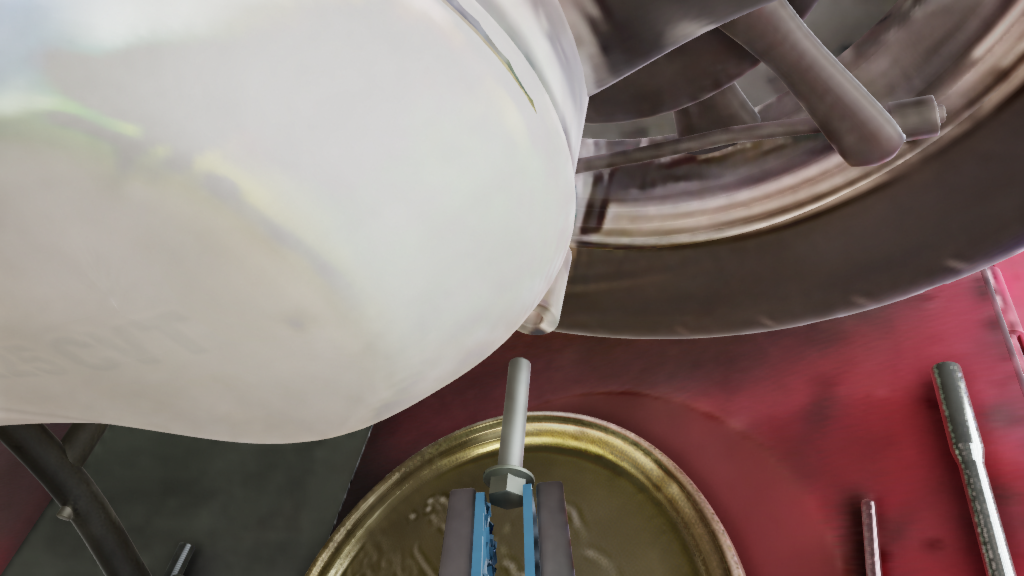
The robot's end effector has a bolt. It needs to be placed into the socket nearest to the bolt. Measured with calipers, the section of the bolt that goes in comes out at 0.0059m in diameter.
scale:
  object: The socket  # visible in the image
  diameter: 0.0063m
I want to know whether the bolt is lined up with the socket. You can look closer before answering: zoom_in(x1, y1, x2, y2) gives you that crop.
zoom_in(450, 290, 630, 470)
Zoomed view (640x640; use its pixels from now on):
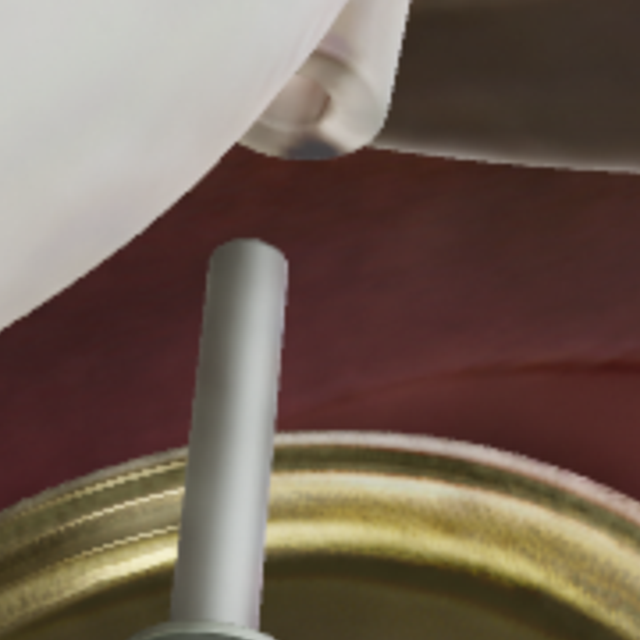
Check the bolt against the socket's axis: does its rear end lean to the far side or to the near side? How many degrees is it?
near side, 4.0°
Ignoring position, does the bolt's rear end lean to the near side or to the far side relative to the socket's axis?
near side
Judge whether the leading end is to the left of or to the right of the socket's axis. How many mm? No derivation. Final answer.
left, 0.4 mm
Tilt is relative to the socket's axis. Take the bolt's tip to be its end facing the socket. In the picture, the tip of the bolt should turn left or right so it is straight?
right
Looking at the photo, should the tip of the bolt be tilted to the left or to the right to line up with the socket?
To the right.
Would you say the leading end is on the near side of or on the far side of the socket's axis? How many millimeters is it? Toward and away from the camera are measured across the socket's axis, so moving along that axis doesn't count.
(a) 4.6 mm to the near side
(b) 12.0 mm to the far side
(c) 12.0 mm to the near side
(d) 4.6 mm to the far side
d
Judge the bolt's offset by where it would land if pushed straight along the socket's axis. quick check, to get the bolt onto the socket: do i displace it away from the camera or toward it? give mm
toward the camera, 4.6 mm
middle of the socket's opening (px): (288, 103)
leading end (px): (249, 259)
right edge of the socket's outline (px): (329, 112)
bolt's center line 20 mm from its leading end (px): (226, 485)
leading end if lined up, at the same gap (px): (261, 226)
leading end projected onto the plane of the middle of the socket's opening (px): (275, 137)
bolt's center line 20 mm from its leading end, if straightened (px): (198, 491)
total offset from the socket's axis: 4.6 mm
